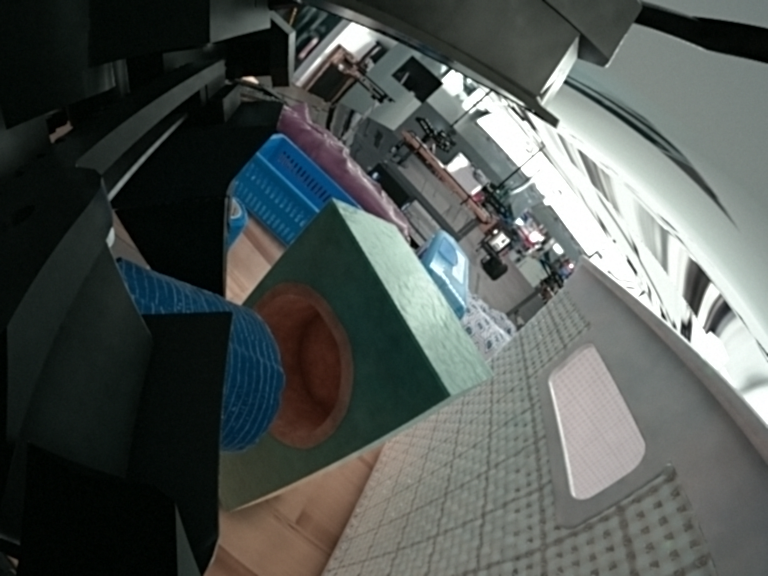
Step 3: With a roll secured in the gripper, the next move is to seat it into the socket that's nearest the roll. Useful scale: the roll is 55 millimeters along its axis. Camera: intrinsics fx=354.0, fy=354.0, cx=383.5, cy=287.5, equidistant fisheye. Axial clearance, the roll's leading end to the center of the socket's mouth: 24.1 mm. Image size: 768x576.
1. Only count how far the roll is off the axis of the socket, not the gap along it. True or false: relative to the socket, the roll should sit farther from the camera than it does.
True

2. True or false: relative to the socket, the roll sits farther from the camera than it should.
False

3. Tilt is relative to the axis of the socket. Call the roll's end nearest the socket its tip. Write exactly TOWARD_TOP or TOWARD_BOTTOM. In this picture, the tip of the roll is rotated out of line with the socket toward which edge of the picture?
TOWARD_BOTTOM

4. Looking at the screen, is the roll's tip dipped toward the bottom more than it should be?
Yes

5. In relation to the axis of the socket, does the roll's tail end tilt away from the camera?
No

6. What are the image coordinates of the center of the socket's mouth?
(286, 365)

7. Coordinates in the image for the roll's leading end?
(239, 382)

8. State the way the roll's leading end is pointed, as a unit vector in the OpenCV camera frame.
[0.52, 0.34, 0.79]

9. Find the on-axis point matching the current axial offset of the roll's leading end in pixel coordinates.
(234, 369)

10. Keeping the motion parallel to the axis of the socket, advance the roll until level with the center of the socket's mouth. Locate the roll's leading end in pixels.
(291, 377)
